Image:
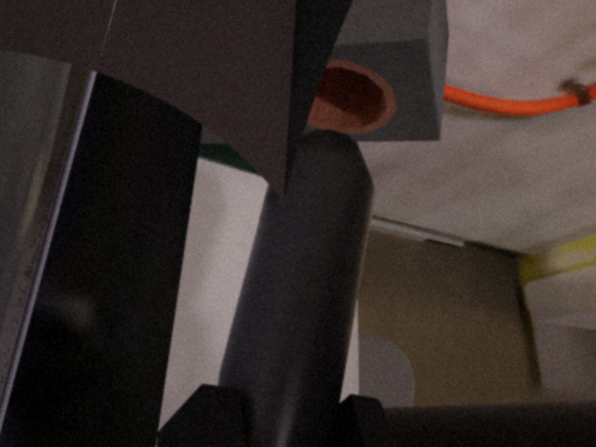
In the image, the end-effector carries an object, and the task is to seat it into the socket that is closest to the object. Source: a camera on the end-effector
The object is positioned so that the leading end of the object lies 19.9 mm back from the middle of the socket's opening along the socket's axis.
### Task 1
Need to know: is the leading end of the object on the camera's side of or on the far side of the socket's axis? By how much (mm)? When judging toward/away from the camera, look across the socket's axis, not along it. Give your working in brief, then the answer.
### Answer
Leading end at (330, 146), socket at (339, 100)
Gap along the axis ≈ 19.9 mm
Pushed straight in, it lands at (343, 82)
Its miss has a component of 18.2 px towards the camera
Scale that way ≈ 2.58 px/mm
Offset = 18.2 / 2.58 = 7.1 mm
So: 7.1 mm to the camera's side

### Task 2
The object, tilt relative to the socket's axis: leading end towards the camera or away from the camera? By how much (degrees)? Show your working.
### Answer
If it were straight, the object would be seen about 55° from end-on
It's seen about 57° from end-on
Its rear end leans 57 - 55 = 2° away from the camera, so its leading end points towards the camera
So: 2° towards

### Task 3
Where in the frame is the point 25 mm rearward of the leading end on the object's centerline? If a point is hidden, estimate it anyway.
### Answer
(309, 245)

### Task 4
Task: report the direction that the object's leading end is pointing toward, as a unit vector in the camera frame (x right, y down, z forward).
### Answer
[0.20, -0.86, 0.47]
